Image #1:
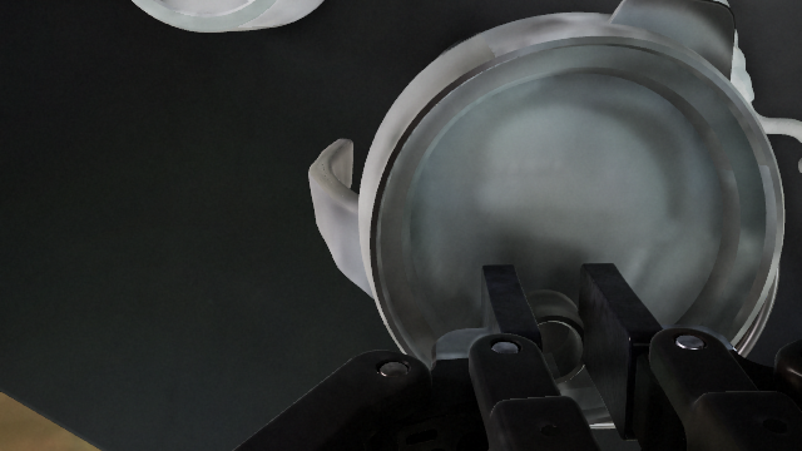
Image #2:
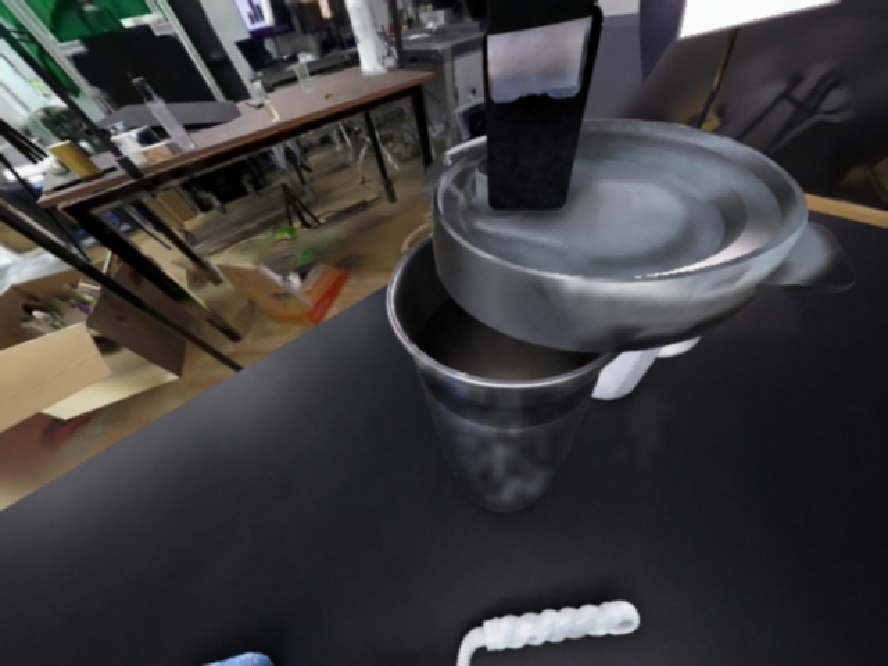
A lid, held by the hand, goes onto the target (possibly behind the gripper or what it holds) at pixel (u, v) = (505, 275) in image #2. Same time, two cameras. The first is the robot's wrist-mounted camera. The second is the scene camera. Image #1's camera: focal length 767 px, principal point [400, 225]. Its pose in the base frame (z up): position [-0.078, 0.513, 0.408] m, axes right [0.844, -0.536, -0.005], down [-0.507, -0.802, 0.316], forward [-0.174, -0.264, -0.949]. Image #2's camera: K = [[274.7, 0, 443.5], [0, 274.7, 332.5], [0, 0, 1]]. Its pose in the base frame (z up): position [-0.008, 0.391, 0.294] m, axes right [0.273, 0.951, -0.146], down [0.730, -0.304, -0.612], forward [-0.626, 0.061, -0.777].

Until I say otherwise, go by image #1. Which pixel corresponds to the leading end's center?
[556, 216]
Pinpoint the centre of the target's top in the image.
[612, 287]
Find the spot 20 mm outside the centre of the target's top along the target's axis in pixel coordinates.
[634, 321]
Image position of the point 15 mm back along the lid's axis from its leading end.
[570, 237]
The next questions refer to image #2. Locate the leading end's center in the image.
[572, 238]
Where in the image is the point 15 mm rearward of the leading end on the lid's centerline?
[584, 193]
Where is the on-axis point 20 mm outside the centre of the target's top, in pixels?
[507, 219]
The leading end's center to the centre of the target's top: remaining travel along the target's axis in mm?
4.4 mm
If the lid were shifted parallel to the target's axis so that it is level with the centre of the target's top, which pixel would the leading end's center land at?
[570, 249]
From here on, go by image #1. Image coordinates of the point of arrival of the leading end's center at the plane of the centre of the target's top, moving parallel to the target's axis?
[553, 211]
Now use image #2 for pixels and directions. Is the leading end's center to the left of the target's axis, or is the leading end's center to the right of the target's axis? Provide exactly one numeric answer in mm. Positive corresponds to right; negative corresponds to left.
19.8
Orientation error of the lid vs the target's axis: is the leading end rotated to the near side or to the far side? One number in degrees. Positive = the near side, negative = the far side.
-1
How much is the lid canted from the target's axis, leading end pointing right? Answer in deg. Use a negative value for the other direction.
0
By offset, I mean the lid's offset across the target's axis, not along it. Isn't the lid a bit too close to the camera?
No
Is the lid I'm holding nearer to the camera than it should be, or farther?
It's farther than it should be.
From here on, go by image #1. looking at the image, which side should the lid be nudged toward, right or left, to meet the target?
right
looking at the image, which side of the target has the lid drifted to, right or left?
left
